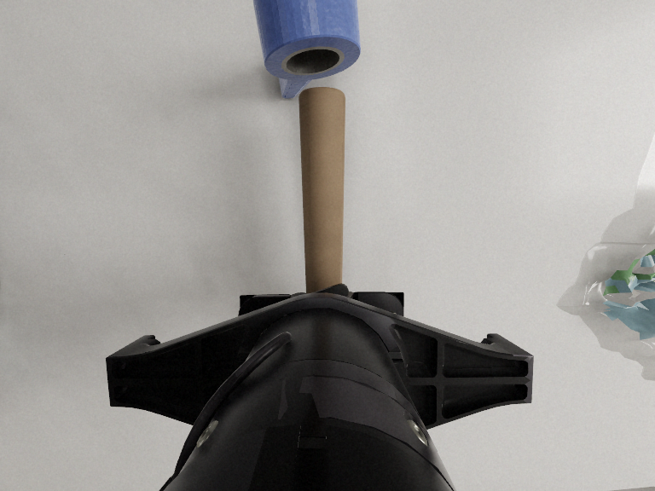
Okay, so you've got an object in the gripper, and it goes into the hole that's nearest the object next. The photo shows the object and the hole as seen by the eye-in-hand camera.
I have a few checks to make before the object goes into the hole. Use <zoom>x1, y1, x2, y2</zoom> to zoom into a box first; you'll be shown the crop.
<zoom>200, 0, 490, 290</zoom>
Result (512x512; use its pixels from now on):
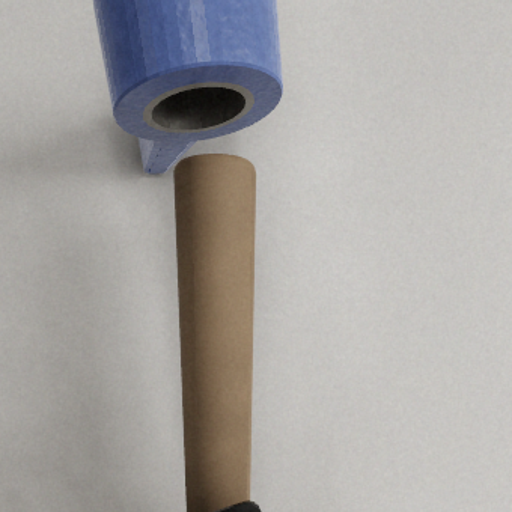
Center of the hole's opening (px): (198, 110)
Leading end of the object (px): (214, 163)
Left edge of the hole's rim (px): (152, 118)
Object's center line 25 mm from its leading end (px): (215, 251)
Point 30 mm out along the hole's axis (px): (213, 226)
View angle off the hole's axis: 70°
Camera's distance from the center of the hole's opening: 15.0 cm
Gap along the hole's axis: 11 mm

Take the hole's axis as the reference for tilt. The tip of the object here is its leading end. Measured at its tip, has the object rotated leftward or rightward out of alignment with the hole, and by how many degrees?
Rightward, 7°

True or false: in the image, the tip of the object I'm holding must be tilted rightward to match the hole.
False

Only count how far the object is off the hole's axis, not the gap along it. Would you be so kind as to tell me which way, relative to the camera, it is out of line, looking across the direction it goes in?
Away from the camera

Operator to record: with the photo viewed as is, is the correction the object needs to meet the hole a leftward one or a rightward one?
Leftward

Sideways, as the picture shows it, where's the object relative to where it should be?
Too far right
